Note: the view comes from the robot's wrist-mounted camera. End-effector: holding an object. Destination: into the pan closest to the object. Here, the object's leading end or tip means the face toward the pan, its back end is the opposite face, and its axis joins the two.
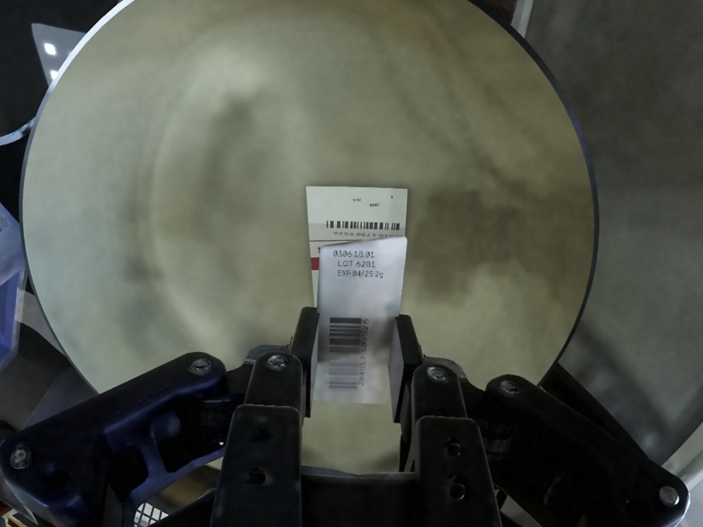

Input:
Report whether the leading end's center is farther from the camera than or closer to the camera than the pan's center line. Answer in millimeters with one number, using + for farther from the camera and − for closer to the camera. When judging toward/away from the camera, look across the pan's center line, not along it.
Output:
-8

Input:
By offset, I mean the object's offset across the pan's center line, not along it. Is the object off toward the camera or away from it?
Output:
toward

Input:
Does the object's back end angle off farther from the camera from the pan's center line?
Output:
No

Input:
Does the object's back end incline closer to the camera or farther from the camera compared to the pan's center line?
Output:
Closer

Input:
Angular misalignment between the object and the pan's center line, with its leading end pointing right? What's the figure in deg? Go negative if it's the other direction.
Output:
1
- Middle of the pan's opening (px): (281, 325)
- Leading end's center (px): (354, 328)
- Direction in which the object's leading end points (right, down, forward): [-0.02, -0.35, 0.94]

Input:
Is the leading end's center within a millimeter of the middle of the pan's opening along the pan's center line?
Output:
No
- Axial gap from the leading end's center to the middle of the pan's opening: 7 mm
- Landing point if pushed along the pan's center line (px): (353, 316)
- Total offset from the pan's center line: 29 mm
